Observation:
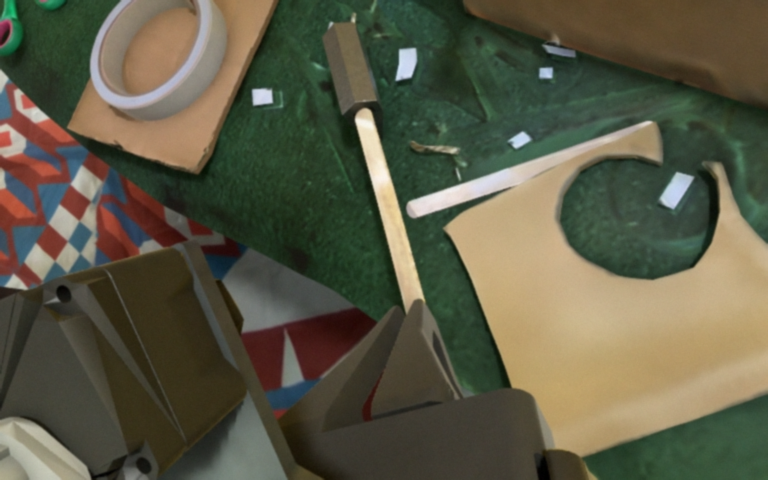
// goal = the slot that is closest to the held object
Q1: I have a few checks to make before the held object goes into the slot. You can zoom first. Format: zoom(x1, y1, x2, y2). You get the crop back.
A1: zoom(300, 70, 410, 180)
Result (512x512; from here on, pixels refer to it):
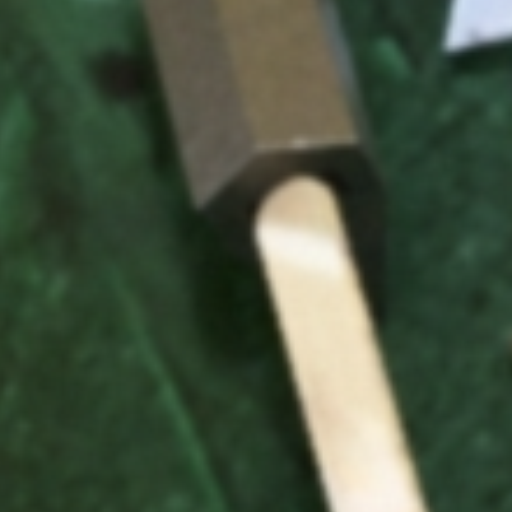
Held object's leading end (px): (287, 189)
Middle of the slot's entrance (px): (293, 201)
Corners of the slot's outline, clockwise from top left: (236, 212), (336, 170), (350, 190), (252, 231)
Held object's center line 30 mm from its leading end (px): (353, 436)
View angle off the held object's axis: 55°
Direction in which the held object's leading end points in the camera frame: [-0.24, -0.91, 0.33]
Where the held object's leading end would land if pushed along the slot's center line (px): (282, 172)
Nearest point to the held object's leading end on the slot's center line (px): (298, 218)
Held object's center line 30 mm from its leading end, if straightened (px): (355, 437)
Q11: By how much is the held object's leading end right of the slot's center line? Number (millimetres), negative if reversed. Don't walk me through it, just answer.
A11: 0
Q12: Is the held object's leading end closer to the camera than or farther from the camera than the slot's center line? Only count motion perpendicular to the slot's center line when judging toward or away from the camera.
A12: Closer
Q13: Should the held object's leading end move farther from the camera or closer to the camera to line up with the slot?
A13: Farther
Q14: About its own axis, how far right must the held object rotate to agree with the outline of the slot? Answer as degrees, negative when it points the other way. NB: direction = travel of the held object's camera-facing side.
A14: 19
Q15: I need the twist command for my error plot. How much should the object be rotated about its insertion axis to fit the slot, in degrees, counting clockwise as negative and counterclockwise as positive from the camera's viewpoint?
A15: -19°
